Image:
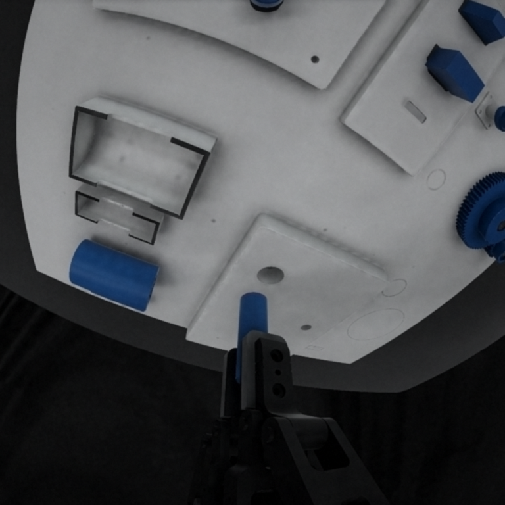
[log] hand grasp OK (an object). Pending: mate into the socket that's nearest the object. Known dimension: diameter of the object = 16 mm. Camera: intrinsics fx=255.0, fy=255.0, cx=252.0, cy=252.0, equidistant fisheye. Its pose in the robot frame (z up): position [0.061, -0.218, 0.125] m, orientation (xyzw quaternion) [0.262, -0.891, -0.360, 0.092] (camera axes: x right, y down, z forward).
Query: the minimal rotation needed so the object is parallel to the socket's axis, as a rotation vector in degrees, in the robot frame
[-1, 0, 0]
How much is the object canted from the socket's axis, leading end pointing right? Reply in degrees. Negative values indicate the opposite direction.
-1
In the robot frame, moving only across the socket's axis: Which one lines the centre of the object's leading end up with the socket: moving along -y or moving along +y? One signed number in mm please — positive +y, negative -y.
-7.3
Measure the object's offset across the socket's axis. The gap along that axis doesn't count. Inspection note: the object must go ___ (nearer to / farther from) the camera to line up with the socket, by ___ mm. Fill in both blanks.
Nearer to, 1.9 mm
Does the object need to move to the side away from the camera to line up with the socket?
No
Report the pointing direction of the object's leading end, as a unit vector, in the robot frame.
[0.00, 0.01, -1.00]
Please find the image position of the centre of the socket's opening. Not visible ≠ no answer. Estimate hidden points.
(270, 276)
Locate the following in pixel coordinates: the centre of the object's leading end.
(253, 299)
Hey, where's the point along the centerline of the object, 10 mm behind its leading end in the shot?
(253, 314)
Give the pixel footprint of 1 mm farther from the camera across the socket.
1.1
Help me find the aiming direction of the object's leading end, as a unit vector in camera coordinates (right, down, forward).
[0.02, -0.68, 0.73]
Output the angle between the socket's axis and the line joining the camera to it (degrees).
49
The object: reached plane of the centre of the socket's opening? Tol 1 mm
no
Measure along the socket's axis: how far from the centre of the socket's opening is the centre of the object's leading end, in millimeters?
16.8 mm
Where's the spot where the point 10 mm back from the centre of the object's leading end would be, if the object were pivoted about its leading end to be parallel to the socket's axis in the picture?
(253, 314)
